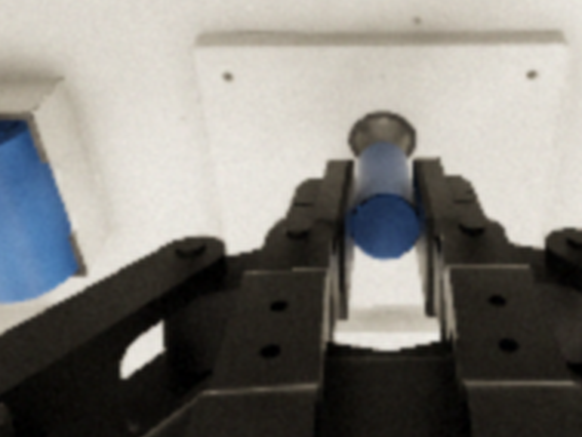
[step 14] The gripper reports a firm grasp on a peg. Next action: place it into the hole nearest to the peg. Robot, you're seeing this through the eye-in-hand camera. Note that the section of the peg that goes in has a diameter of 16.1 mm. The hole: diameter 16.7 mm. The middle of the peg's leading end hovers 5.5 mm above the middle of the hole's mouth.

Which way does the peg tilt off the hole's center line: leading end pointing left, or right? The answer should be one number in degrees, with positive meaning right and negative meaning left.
0

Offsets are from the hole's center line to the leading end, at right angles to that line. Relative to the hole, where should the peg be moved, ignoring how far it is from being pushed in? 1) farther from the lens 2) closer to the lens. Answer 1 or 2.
2

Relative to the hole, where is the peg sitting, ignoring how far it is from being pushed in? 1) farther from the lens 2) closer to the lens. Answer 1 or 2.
1

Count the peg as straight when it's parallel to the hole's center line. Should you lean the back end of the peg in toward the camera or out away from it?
away

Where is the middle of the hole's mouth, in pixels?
(382, 140)

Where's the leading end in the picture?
(383, 165)

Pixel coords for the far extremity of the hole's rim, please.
(382, 161)

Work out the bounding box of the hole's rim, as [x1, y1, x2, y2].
[355, 118, 408, 161]

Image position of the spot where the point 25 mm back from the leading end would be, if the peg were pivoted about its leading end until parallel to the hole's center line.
(382, 224)

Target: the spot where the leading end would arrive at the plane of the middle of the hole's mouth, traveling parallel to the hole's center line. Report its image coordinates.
(383, 154)

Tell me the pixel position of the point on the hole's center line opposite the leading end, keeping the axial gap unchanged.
(382, 151)

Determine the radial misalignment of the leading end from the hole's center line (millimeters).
5.7
